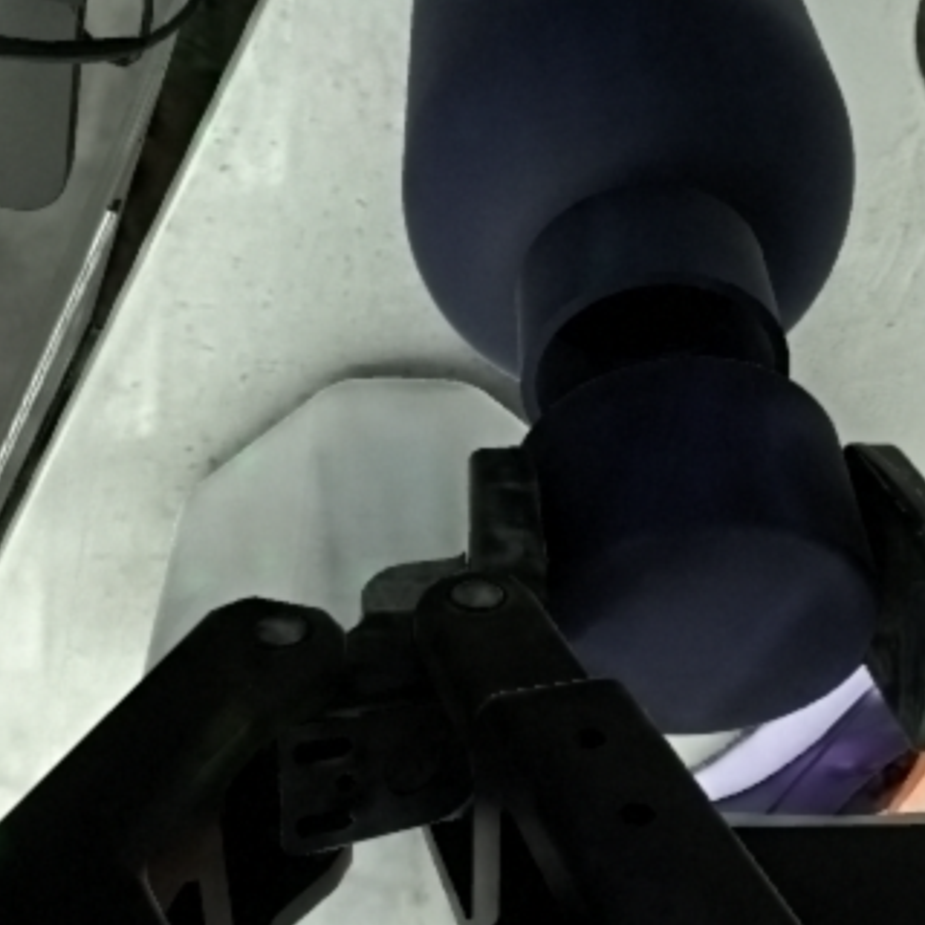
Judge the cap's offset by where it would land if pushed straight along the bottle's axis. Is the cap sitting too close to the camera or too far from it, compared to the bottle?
Too far
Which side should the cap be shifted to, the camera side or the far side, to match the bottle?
The camera side, 4 mm.
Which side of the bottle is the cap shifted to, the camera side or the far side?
The far side, 4 mm.
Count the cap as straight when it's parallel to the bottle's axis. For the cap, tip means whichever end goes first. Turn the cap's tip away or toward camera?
away
